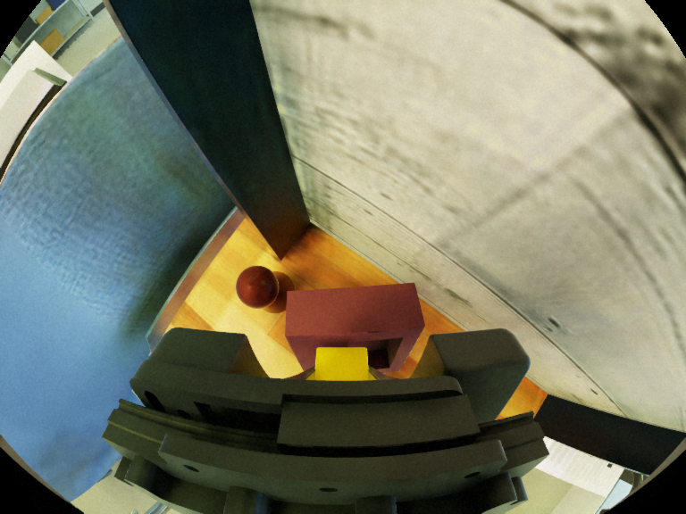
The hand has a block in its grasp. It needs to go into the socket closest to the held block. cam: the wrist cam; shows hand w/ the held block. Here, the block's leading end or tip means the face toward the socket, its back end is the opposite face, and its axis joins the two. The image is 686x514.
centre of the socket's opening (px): [372, 357]
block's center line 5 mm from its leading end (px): [342, 379]
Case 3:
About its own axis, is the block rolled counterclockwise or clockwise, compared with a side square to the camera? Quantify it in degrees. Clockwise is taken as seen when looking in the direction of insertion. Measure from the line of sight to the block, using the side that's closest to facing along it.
1 degree counterclockwise
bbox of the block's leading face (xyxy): [316, 346, 367, 392]
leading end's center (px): [342, 372]
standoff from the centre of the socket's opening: 11 mm
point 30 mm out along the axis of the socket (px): [376, 399]
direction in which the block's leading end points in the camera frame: [0.00, -0.58, 0.81]
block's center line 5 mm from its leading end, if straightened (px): [342, 379]
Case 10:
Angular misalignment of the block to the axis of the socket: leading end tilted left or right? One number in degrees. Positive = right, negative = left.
3
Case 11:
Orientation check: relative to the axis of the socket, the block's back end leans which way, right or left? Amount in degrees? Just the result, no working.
3 degrees left
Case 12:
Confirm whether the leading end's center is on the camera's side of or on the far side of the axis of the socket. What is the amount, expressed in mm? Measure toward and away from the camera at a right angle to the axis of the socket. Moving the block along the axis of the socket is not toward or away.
Can't tell exactly from this view: somewhere between 8 mm to the camera's side and 2 mm to the far side. I'd look again from closer, or from another side.
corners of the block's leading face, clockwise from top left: [316, 346], [367, 346], [361, 392], [322, 392]
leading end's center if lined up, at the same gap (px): [373, 371]
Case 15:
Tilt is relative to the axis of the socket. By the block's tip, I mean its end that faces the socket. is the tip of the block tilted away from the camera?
yes
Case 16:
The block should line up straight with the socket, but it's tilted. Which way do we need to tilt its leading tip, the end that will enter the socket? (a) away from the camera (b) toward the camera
b
